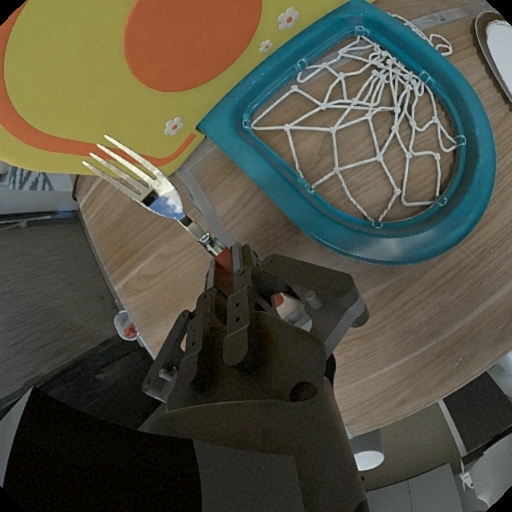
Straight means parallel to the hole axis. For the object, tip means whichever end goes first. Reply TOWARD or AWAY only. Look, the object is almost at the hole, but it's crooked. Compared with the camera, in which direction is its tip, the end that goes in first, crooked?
AWAY
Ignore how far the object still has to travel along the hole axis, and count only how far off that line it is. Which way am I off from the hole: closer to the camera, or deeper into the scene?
Deeper into the scene.
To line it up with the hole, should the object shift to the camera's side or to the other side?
the camera's side
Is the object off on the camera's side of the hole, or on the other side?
the other side
